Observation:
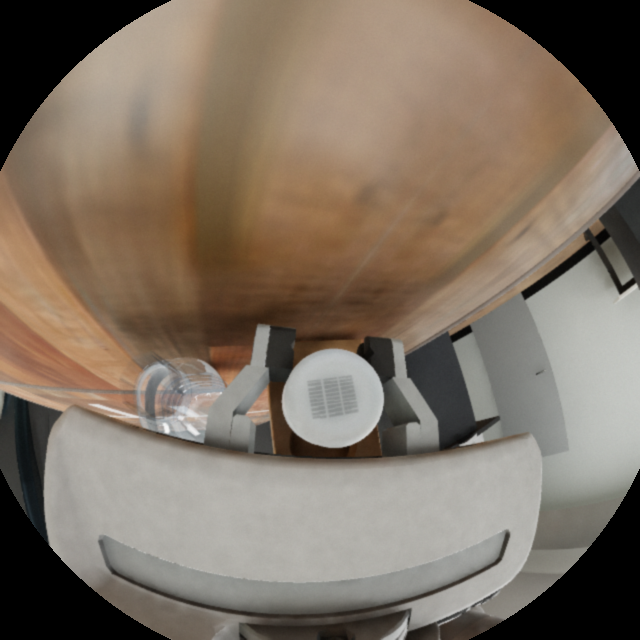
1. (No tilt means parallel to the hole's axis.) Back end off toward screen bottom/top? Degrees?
Toward screen bottom, 2.5°

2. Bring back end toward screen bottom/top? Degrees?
Toward screen top, 2.5°

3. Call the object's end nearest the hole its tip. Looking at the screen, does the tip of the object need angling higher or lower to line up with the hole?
Lower

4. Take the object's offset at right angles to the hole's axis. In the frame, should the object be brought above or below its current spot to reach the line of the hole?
Below

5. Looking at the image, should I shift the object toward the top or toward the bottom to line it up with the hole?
Shift it toward the bottom of the image.

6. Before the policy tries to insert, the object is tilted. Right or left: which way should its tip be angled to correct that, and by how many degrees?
Left, 3.1 degrees

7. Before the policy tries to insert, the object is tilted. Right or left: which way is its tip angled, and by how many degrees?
Right, 3.1 degrees

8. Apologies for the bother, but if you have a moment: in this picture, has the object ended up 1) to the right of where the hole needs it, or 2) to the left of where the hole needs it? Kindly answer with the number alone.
2
